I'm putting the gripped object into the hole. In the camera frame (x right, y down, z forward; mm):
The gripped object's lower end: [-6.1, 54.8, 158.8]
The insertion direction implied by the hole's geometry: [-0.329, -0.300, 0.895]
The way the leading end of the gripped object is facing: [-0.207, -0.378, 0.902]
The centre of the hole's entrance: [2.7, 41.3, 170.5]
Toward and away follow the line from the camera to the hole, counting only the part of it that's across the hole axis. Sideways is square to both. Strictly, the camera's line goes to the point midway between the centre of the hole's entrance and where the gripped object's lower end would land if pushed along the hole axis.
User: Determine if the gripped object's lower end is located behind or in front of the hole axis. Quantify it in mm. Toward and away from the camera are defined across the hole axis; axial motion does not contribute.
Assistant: Behind, 2.7 mm

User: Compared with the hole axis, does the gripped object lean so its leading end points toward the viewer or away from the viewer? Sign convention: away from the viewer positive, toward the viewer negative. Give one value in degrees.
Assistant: -1

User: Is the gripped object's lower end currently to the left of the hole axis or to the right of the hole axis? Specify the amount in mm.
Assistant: Left, 15.9 mm

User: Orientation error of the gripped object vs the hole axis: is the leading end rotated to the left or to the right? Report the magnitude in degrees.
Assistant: Right, 8°
